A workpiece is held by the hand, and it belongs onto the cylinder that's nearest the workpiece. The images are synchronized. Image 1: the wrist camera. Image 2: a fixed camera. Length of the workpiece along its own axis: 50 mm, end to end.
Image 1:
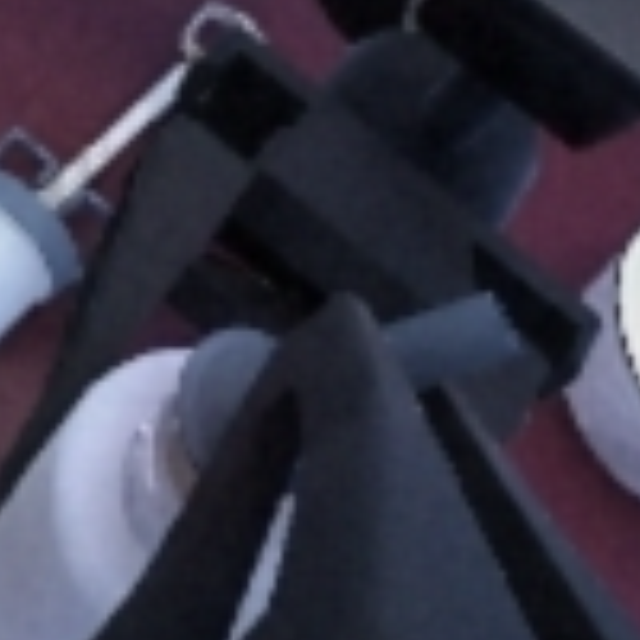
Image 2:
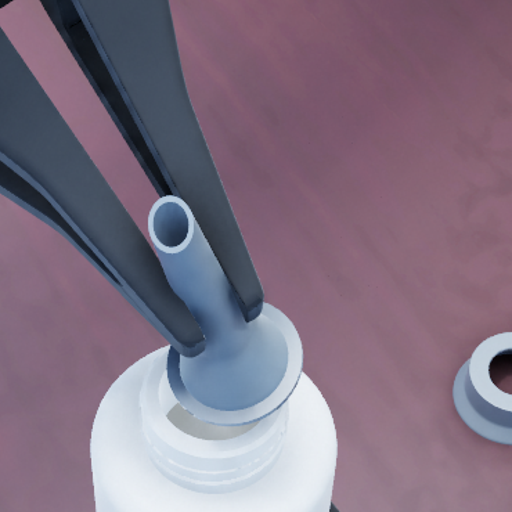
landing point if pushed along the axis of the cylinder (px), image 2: (234, 395)
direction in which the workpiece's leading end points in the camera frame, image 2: [0.23, 0.37, 0.90]

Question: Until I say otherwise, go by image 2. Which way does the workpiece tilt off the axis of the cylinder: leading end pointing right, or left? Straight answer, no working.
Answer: right

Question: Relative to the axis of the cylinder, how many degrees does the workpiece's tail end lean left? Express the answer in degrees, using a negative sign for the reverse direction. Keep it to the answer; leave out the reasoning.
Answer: 12
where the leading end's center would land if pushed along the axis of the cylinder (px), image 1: (222, 437)
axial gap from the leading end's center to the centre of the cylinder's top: 10 mm
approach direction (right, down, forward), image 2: [0.03, 0.51, 0.86]

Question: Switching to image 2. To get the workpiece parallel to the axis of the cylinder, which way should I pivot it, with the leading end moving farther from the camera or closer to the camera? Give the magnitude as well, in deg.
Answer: closer, 9 deg

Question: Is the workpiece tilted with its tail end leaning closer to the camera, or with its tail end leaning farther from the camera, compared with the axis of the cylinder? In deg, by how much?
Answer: closer, 9 deg
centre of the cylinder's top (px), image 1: (232, 460)
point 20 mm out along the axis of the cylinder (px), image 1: (288, 415)
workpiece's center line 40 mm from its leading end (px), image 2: (182, 248)
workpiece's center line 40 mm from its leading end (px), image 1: (456, 339)

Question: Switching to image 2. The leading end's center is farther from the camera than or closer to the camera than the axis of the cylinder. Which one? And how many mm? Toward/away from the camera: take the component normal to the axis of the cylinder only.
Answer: closer, 1 mm
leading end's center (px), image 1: (247, 415)
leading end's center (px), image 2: (235, 362)
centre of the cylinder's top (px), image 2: (214, 392)
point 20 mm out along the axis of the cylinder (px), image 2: (214, 324)

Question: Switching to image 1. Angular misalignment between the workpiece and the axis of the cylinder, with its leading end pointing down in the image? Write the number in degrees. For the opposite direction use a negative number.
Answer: -4

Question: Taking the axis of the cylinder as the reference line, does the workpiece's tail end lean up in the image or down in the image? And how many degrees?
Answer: down, 4 deg

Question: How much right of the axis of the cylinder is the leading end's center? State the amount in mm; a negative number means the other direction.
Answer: -2

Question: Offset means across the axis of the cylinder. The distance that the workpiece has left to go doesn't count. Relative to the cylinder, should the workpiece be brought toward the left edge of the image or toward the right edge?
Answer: It should be brought toward the right edge.
